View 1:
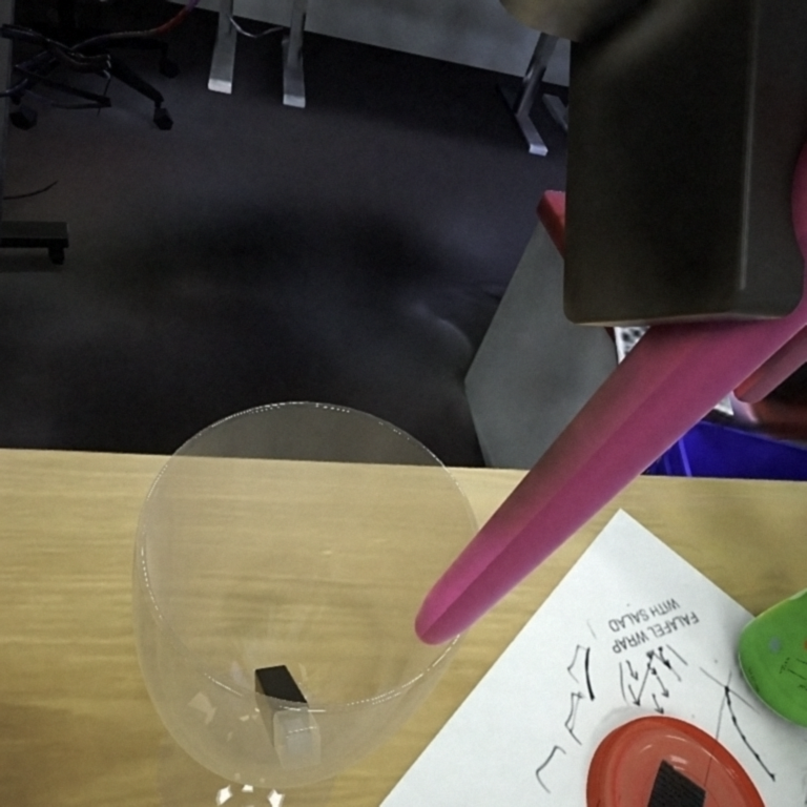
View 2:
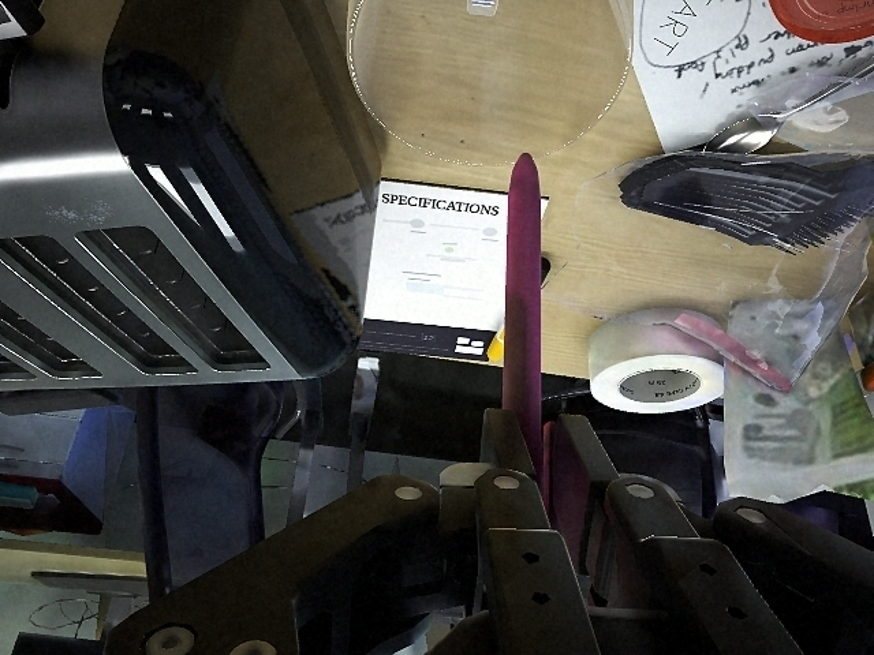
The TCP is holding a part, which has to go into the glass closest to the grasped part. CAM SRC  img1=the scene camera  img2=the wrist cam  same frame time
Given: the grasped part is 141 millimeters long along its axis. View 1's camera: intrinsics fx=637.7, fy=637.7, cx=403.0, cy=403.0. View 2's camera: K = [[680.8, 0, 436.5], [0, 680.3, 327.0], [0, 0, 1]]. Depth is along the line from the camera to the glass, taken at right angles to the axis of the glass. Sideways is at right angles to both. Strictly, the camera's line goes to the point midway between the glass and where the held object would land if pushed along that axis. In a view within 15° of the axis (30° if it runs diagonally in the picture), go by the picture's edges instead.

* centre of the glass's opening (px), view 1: [322, 529]
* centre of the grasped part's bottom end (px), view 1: [423, 636]
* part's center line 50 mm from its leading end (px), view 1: [526, 530]
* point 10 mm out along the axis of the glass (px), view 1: [329, 505]
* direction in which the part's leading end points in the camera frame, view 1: [-0.27, 0.59, 0.76]
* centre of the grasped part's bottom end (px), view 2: [525, 153]
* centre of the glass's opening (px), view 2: [487, 67]
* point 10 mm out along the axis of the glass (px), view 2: [486, 92]
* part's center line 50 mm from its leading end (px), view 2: [523, 295]
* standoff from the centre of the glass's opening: 2.7 mm
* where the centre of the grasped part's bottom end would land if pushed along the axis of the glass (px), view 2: [525, 147]
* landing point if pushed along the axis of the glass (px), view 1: [420, 642]
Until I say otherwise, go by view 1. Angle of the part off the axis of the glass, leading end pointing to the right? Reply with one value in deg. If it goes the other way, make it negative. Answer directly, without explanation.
-3
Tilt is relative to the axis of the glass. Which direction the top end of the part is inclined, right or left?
It is inclined to the right.
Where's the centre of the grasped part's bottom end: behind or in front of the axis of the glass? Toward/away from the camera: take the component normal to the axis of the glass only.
in front
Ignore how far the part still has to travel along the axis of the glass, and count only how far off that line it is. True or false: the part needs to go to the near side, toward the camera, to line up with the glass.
False
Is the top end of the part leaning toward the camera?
Yes
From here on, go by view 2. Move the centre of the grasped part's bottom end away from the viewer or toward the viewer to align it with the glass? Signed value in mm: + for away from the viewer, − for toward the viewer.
-30.5
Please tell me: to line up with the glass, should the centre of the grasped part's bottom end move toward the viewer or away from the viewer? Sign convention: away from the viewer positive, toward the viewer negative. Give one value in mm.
-30.5
